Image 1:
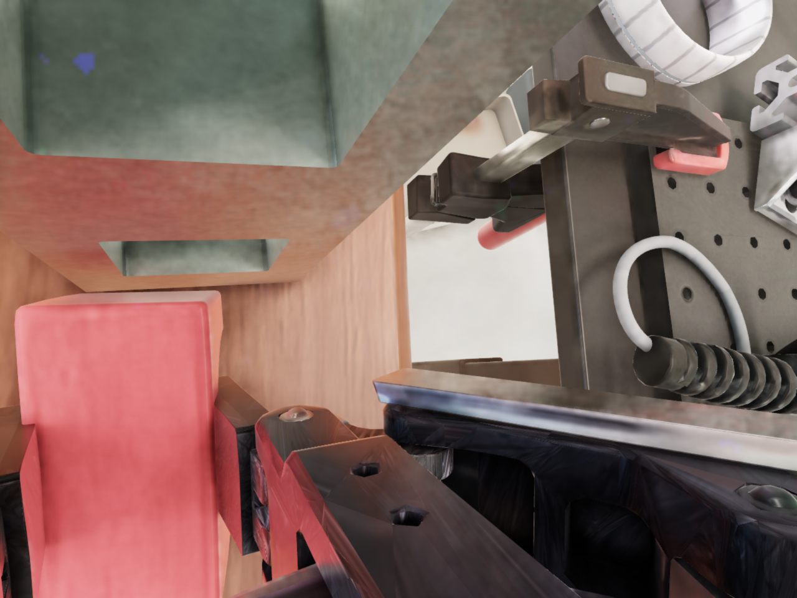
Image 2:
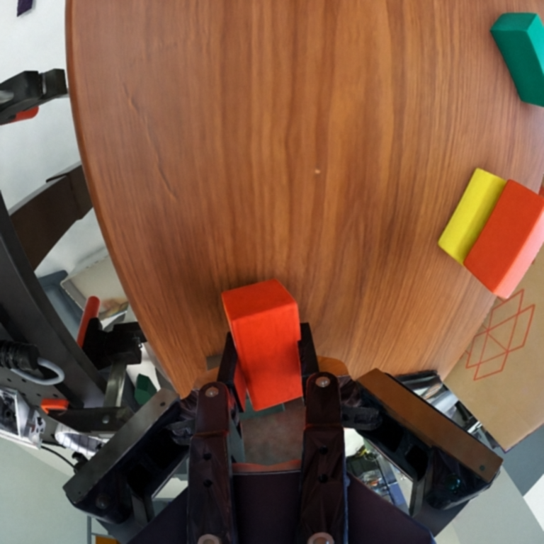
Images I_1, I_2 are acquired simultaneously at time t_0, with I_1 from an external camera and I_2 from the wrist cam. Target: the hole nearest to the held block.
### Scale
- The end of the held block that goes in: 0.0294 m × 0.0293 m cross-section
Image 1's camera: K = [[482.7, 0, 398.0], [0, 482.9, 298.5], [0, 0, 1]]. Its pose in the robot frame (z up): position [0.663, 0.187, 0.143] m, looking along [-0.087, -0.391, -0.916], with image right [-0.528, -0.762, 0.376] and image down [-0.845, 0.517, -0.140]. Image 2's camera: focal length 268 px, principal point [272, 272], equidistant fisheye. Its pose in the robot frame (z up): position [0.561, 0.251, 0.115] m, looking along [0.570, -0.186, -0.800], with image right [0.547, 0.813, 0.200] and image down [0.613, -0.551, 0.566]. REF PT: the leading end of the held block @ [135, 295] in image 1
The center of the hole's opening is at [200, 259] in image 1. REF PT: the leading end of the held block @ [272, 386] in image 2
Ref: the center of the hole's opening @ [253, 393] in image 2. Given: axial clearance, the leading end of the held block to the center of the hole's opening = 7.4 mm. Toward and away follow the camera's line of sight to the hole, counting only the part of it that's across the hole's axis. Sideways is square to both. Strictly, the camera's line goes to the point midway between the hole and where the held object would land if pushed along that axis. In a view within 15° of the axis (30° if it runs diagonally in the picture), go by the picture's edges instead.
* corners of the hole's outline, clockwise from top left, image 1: [96, 241], [290, 238], [268, 271], [123, 276]
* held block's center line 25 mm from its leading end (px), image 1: [143, 420]
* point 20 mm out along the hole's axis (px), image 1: [206, 354]
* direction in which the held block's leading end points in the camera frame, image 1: [-0.01, -1.00, -0.09]
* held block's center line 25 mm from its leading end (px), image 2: [266, 354]
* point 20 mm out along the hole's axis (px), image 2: [247, 376]
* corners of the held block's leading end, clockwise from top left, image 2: [242, 377], [287, 363], [306, 395], [254, 413]
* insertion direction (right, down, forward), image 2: [0.10, 0.80, 0.59]
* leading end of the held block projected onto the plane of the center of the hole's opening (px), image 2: [273, 392]
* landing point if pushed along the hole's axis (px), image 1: [133, 258]
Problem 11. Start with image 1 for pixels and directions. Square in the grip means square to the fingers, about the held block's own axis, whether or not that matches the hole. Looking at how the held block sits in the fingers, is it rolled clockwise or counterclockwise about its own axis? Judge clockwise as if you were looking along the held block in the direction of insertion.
counterclockwise
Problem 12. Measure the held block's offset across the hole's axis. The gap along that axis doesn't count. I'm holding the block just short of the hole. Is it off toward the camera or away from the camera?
It's off toward the camera.
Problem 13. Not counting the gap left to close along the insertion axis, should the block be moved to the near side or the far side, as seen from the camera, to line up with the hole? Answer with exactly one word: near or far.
far
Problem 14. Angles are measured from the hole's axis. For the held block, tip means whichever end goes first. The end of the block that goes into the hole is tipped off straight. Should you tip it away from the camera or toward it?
away
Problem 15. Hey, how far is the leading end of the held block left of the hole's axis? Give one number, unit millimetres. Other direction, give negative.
12.1
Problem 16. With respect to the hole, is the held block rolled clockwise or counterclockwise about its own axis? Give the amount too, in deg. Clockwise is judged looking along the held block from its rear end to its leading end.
counterclockwise, 8°
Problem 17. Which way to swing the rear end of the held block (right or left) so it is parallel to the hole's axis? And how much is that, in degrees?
right, 1°
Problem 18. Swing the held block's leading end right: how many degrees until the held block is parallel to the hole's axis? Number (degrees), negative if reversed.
-1
